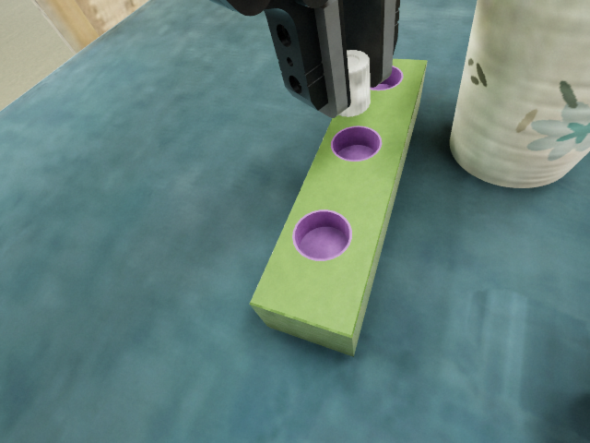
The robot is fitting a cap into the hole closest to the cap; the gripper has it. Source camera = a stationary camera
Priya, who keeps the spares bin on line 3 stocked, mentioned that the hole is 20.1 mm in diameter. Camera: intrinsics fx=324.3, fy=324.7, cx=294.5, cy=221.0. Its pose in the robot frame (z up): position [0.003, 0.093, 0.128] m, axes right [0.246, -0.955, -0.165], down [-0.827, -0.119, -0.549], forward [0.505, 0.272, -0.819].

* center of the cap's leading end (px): (350, 104)
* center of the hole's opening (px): (355, 143)
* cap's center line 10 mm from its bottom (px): (349, 81)
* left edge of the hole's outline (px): (332, 144)
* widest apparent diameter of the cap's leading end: 40 px
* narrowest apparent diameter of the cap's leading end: 25 px
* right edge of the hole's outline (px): (379, 141)
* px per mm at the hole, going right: 2.3
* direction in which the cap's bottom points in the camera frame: [0.17, 0.53, 0.83]
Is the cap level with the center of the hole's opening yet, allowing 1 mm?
no
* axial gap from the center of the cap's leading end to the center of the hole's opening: 19.4 mm
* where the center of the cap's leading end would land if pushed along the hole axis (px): (351, 141)
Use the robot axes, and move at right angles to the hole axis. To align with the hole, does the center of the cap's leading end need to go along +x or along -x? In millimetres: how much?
0.6 mm -x
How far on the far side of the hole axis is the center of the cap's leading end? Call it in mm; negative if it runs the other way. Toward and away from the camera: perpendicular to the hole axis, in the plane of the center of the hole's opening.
0.9
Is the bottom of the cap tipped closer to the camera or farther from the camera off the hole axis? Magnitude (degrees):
1 deg farther
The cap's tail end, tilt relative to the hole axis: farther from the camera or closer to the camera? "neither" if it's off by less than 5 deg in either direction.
neither
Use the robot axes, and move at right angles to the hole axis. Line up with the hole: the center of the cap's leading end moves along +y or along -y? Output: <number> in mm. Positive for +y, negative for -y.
-2.1
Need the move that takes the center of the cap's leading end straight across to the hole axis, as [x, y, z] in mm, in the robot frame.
[-0.6, -2.1, 0.0]
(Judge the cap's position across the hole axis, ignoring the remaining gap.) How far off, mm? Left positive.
2.0 mm
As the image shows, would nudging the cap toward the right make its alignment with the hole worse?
No
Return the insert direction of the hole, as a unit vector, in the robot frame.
[0.00, 0.00, -1.00]
